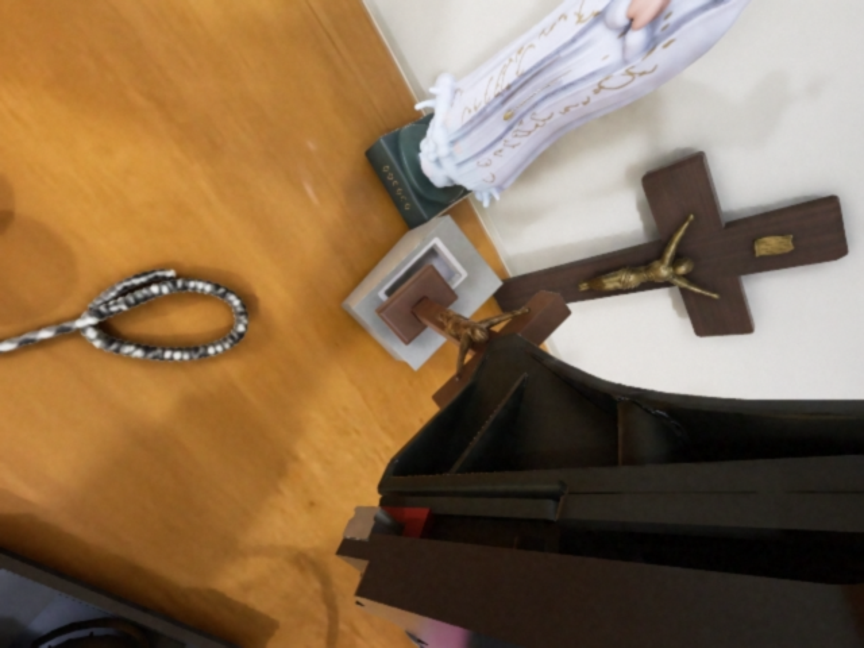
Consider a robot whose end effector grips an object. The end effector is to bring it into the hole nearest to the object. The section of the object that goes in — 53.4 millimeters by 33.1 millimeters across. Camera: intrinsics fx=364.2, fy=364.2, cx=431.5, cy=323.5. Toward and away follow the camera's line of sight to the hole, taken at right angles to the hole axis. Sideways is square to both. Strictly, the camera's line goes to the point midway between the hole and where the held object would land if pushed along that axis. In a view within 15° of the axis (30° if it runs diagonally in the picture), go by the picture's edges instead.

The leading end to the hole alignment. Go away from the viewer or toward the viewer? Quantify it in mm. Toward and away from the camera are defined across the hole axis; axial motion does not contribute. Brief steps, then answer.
Leading end at (414, 303), hole at (424, 284)
Gap along the axis ≈ 9.0 mm
Pushed straight in, it lands at (411, 301)
Its miss has a component of 4.9 px toward the viewer
Scale that way ≈ 1.23 px/mm
Offset = 4.9 / 1.23 = 4.0 mm
Answer: away, 4.0 mm

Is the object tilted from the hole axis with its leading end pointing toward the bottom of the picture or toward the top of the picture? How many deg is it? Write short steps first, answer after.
Leading end at (414, 303)
50 mm back along its center line: (435, 313)
If it were straight, that would be at (435, 314)
The difference has a component of 1.2 px toward the top of the picture
At about 1.6 px/mm, that's 1.2 / 1.6 = 0.7 mm
Its tail end leans asin(0.7 / 50) = 1° that way, so its leading end points toward the bottom of the picture
Answer: down, 1°

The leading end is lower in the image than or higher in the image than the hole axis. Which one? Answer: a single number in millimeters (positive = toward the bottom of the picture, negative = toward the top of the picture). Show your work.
Leading end at (414, 303), hole at (424, 284)
Gap along the axis ≈ 9.0 mm
Pushed straight in, it lands at (411, 301)
Its miss has a component of 21.1 px toward the bottom of the picture
Scale that way ≈ 1.29 px/mm
Offset = 21.1 / 1.29 = 16.4 mm
Answer: 16.4

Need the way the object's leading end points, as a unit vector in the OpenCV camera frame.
[-0.31, -0.18, 0.93]

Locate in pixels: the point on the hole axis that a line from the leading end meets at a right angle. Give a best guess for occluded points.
(427, 285)
